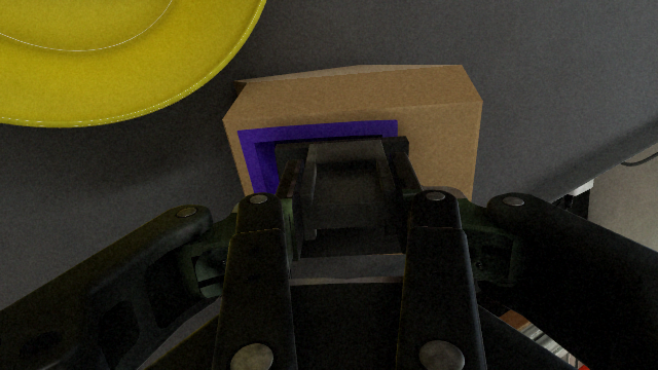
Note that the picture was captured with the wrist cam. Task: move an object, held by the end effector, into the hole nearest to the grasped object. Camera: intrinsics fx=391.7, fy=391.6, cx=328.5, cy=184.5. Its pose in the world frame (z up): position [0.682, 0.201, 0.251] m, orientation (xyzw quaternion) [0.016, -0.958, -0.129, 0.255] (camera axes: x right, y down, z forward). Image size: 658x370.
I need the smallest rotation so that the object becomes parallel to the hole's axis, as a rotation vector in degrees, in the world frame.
[-10, 2, 5]

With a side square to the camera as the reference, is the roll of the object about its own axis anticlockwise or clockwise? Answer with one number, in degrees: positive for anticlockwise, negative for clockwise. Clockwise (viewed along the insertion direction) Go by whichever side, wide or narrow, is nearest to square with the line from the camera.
1.6

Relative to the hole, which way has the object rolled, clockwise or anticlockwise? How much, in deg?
1.8 degrees clockwise

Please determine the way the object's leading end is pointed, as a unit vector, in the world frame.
[-0.48, -0.19, -0.86]

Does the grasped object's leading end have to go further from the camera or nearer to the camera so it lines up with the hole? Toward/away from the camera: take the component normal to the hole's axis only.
Further

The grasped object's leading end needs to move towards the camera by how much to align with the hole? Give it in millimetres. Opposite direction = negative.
-5.2

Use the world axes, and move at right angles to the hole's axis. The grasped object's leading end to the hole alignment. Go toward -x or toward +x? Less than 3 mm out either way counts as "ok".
+x

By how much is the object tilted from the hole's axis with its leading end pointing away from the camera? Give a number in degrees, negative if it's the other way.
11.1

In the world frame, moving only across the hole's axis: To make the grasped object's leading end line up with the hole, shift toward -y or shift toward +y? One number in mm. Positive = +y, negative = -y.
4.7
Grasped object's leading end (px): (344, 200)
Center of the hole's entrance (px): (325, 193)
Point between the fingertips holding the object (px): (347, 180)
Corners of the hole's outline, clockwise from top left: (253, 141), (382, 133), (386, 237), (279, 240)
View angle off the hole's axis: 37.0 degrees
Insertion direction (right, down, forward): [0.08, -0.58, 0.81]
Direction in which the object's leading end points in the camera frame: [0.02, -0.42, 0.91]
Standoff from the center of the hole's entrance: 10.8 mm
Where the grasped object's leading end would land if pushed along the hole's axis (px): (345, 187)
